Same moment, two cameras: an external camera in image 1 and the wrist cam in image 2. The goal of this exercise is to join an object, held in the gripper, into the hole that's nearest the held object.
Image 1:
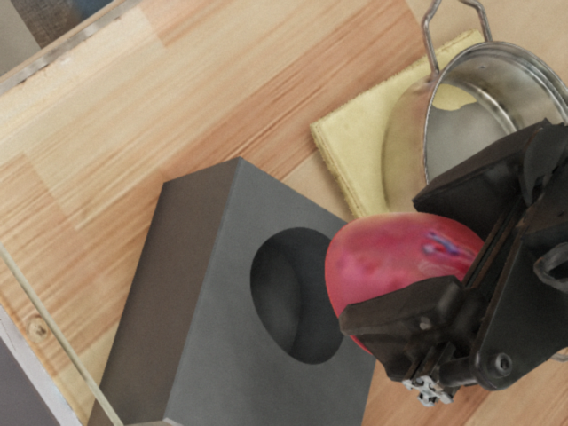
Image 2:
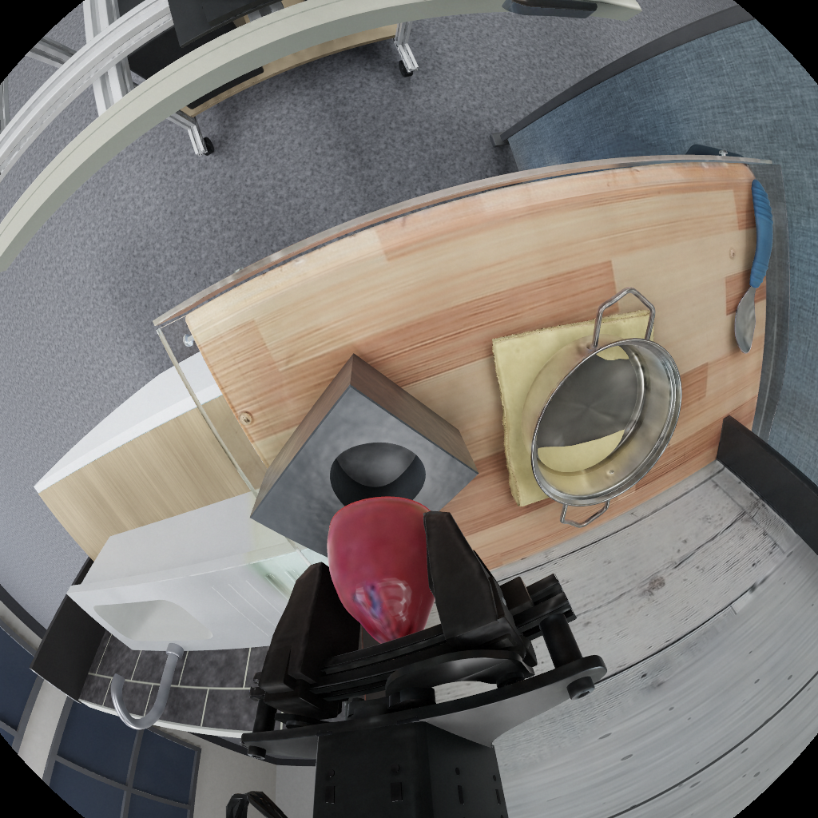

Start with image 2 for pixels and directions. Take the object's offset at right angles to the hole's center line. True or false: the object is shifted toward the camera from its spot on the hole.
False
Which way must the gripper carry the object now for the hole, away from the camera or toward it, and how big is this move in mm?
Toward the camera, 2.3 mm.
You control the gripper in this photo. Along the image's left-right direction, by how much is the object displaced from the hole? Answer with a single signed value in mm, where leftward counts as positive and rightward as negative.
-0.8 mm
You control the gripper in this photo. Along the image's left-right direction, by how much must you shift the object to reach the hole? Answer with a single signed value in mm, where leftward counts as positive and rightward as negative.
+0.8 mm
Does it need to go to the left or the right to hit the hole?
left
